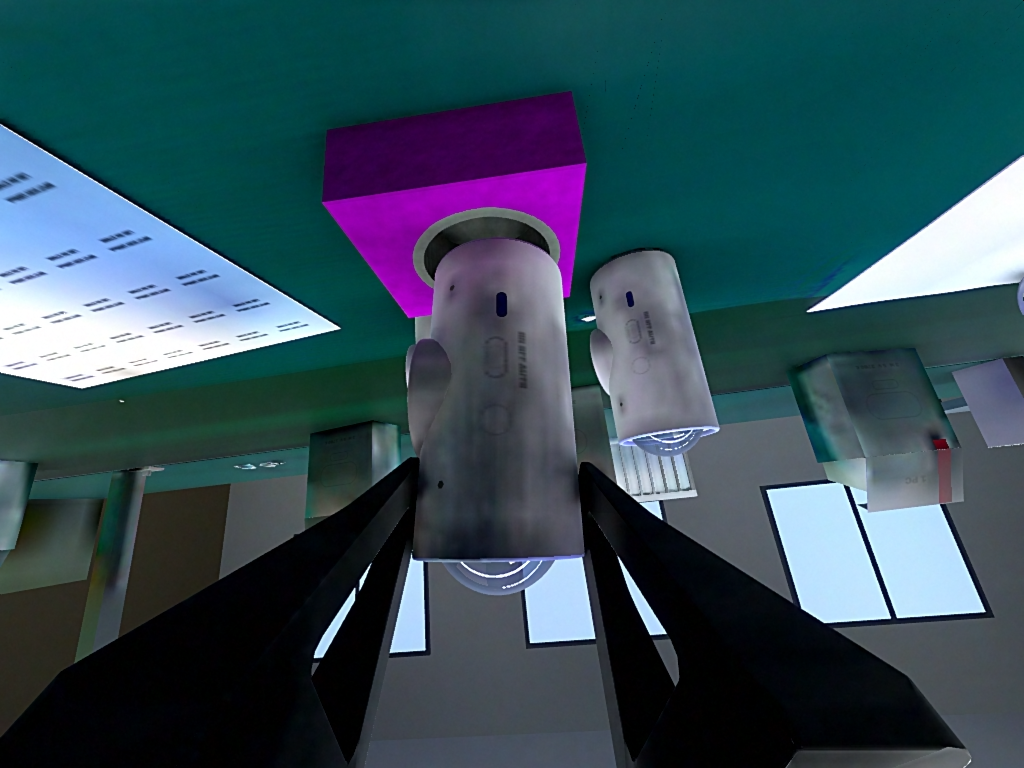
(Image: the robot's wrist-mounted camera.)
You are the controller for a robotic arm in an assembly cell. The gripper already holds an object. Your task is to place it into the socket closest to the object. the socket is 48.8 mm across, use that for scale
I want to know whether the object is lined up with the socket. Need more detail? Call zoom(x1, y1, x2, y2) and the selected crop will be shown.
zoom(310, 130, 860, 680)
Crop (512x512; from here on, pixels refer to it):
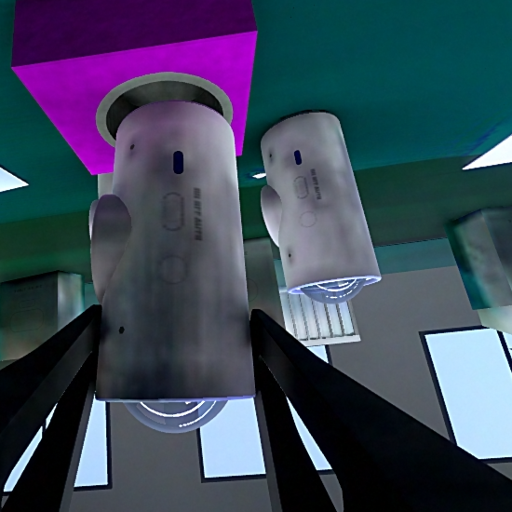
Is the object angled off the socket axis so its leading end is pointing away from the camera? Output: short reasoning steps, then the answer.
Leading end at x=175, y=141
50 mm back along its center line: x=175, y=255
If it were straight, that would be at x=187, y=258
The difference has a component of 3.2 px towards the camera
At about 0.68 px/mm, that's 3.2 / 0.68 = 4.7 mm
Its rear end leans asin(4.7 / 50) = 5° that way, so its leading end points away from the camera
Final answer: Yes
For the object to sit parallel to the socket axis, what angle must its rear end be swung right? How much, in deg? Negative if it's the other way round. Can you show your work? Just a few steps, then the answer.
Leading end at x=175, y=141
50 mm back along its center line: x=175, y=255
If it were straight, that would be at x=187, y=258
The difference has a component of 11.5 px left
At about 2.76 px/mm, that's 11.5 / 2.76 = 4.2 mm
Its rear end leans asin(4.2 / 50) = 5° that way, so its leading end points right
Final answer: 5
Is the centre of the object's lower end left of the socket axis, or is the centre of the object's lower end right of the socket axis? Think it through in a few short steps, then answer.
Leading end at x=175, y=141, socket at x=165, y=123
Gap along the axis ≈ 8.8 mm
Pushed straight in, it lands at x=173, y=123
Its miss has a component of 8.2 px right
Scale that way ≈ 2.38 px/mm
Offset = 8.2 / 2.38 = 3.4 mm
Final answer: Right
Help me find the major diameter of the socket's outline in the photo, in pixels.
118 px
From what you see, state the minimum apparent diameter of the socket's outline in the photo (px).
73 px
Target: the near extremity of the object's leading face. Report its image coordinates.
x=172, y=97
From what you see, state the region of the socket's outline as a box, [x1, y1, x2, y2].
[106, 80, 223, 154]
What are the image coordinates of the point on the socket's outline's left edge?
x=107, y=129
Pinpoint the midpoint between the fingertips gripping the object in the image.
x=176, y=321
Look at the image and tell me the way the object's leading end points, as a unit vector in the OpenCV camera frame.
[-0.02, -0.92, 0.39]
